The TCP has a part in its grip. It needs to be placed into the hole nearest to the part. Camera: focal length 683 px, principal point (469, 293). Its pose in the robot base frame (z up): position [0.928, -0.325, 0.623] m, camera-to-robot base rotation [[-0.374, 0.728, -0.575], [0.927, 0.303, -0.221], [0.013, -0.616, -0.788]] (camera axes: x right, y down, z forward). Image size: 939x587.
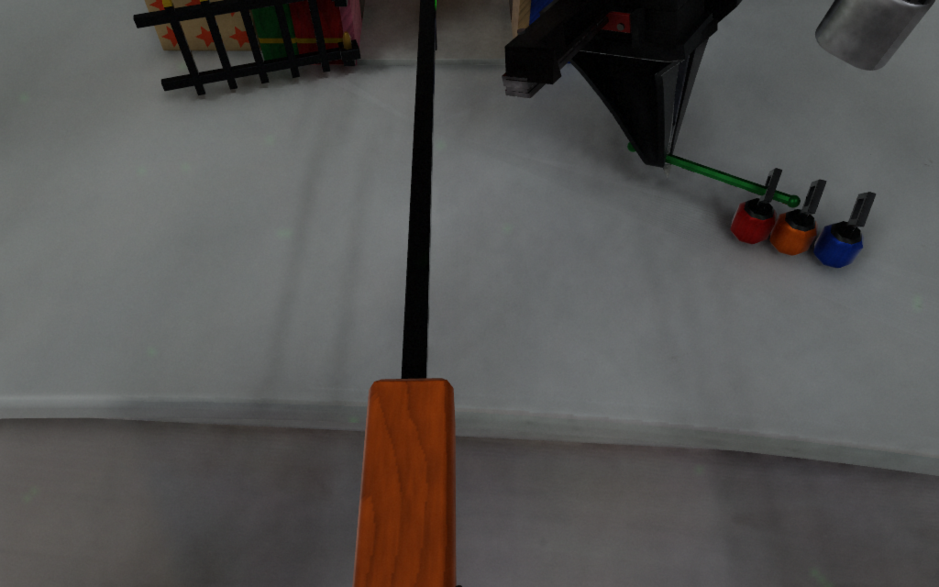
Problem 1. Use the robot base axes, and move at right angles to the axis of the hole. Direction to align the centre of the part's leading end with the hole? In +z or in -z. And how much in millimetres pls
3 mm +z
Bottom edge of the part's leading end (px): (797, 209)
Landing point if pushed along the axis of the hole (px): (806, 205)

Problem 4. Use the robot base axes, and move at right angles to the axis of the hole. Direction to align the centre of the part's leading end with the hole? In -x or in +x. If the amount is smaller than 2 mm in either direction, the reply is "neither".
-x

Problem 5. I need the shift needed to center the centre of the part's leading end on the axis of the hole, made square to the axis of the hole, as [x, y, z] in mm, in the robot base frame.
[-2.6, 0.0, 2.7]

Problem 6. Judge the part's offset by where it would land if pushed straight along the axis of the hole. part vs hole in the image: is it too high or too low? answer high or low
low

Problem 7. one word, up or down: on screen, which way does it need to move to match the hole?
up
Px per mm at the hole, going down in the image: 2.5

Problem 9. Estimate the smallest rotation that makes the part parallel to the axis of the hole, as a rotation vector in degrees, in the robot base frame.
[-5, 0, 13]
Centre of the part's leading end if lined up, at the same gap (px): (803, 194)
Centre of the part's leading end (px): (799, 203)
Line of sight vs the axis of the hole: 80 degrees
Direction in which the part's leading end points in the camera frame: [0.82, 0.40, -0.41]
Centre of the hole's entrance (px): (809, 196)

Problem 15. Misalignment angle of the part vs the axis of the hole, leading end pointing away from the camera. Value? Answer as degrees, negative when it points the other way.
-13
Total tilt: 14 degrees
